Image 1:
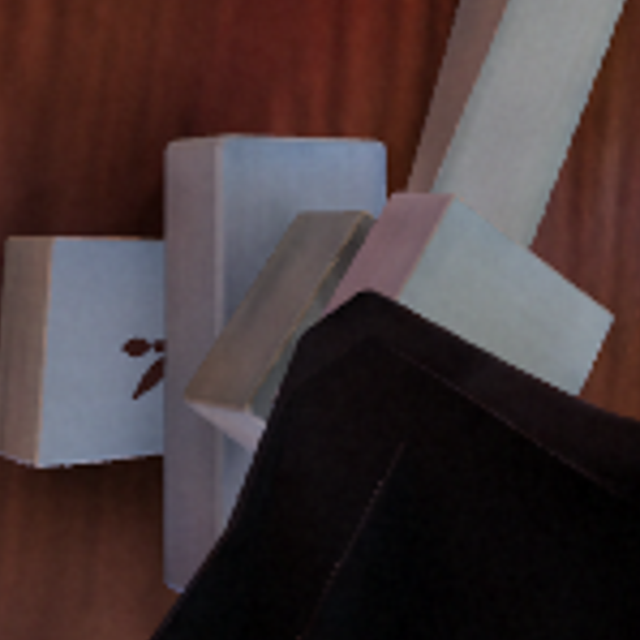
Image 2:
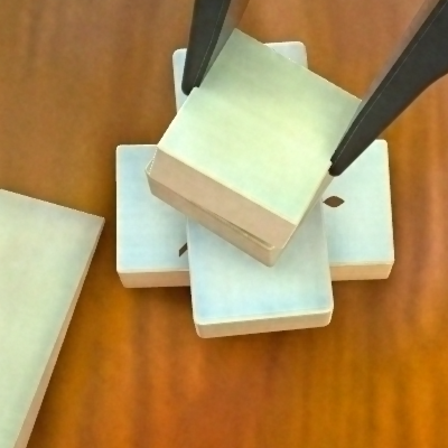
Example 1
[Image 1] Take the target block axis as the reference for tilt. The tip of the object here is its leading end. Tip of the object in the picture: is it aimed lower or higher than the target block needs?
higher
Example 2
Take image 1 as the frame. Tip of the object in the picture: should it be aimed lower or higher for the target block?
lower
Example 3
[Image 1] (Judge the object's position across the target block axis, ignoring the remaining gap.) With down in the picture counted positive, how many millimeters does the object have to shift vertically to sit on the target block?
3.0 mm
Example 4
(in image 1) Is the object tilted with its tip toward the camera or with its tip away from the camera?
It's tilted 11° with its tip away from the camera.
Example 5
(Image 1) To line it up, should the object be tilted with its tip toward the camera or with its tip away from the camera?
Tilt it 11° with its tip toward the camera.
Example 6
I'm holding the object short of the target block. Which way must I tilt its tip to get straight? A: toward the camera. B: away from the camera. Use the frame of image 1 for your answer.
A
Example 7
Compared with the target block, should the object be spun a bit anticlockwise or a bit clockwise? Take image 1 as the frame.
clockwise
